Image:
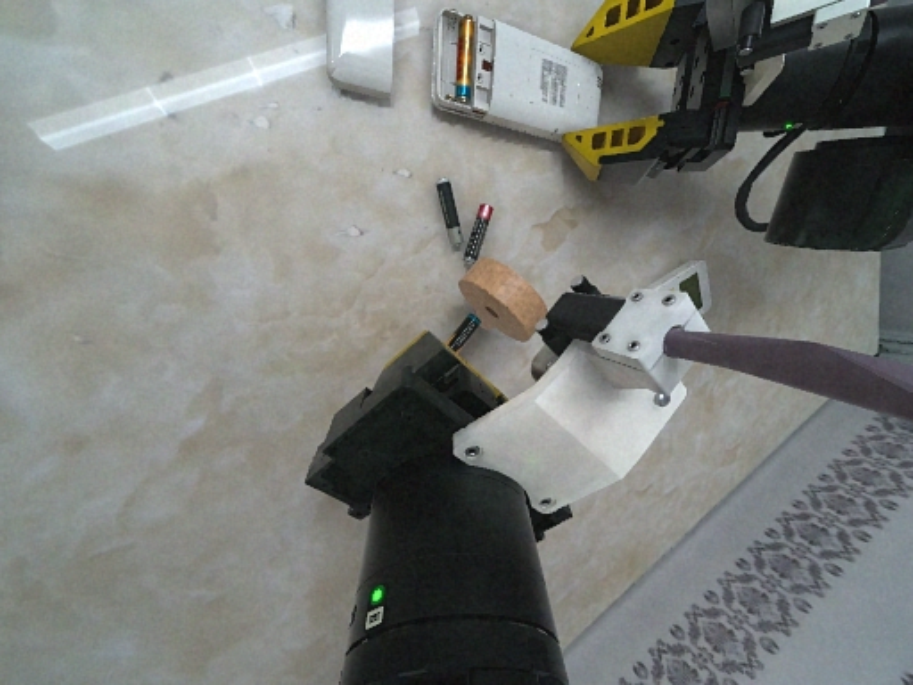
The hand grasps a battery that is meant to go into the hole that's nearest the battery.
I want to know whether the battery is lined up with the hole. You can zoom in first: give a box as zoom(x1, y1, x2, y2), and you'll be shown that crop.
zoom(400, 210, 580, 390)
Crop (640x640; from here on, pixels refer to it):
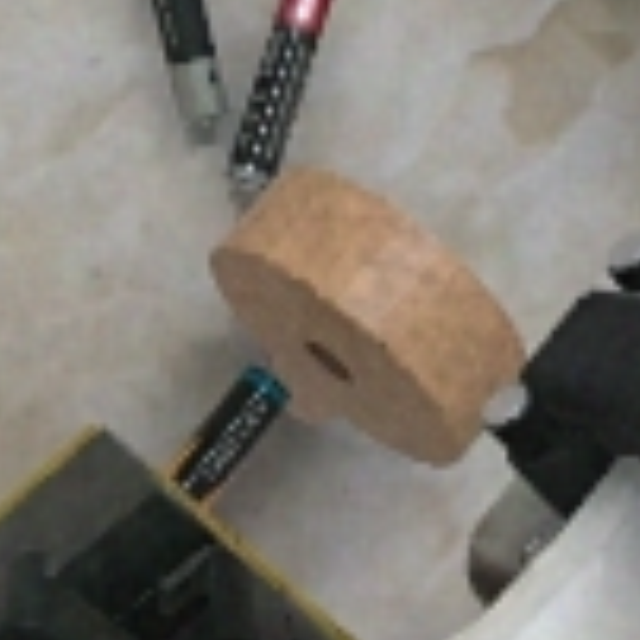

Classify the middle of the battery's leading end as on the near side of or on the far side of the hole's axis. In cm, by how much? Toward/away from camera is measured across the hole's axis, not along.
Hard to tell from this view: somewhere between 0.40 cm to the near side and 1.40 cm to the far side. I'd look again from closer, or from another side.

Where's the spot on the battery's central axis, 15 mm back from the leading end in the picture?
(220,445)

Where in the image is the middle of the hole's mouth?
(329,362)

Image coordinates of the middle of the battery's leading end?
(271,379)

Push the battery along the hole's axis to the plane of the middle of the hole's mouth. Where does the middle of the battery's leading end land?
(297,349)
